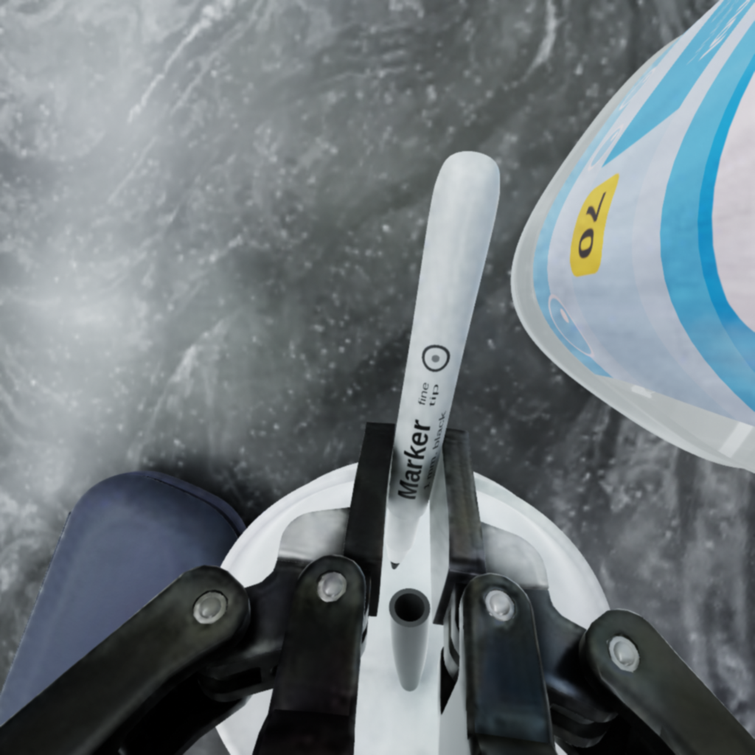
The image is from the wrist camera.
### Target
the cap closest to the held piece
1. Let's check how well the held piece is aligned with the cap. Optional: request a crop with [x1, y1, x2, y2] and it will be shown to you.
[310, 510, 490, 690]
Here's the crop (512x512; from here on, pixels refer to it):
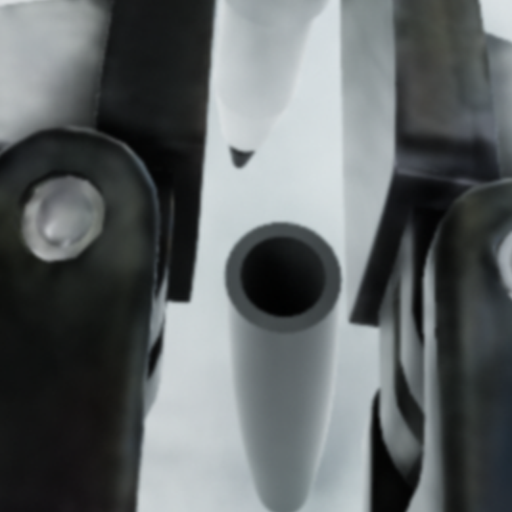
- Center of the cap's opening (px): (282, 275)
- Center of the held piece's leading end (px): (239, 163)
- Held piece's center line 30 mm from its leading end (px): (269, 6)
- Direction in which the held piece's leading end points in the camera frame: [-0.07, 0.74, 0.67]
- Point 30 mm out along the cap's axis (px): (282, 102)
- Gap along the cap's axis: 13.3 mm
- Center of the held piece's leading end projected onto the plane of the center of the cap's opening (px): (241, 235)
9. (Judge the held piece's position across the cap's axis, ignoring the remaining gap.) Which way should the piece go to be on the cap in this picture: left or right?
right
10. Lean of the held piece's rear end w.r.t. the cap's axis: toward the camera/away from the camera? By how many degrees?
Toward, 7 degrees
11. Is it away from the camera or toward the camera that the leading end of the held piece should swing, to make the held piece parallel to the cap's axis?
Toward
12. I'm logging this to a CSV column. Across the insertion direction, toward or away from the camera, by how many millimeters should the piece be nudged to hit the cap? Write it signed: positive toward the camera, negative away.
4.8
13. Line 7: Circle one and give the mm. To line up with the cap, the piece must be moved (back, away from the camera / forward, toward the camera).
Forward, toward the camera, 4.8 mm
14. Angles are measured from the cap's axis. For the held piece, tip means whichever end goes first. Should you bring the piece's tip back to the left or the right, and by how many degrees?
The right, 6°
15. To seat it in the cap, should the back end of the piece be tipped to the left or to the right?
left
